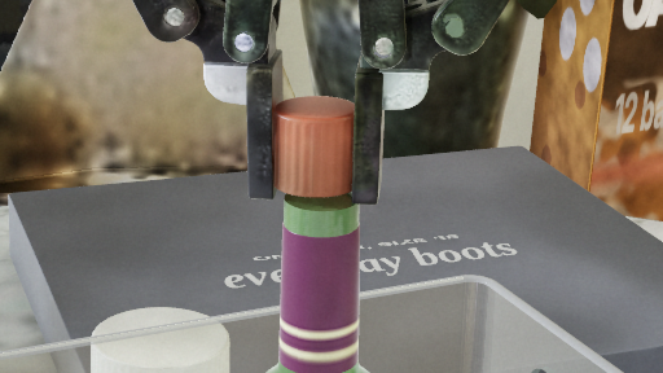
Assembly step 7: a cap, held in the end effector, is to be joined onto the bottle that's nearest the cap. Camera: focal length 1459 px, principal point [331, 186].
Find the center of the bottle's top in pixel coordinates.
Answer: [321, 197]

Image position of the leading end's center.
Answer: [315, 183]

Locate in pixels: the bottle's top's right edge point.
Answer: [359, 198]

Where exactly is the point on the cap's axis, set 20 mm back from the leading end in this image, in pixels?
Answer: [316, 113]

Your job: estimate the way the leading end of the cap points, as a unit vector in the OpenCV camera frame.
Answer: [-0.02, 0.94, 0.34]

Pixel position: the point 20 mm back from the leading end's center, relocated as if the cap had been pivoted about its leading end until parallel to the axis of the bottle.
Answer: [317, 113]

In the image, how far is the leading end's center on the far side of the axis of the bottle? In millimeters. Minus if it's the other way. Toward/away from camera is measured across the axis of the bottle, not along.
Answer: 3.8

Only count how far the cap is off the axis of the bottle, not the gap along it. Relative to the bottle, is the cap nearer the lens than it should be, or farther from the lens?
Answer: Farther
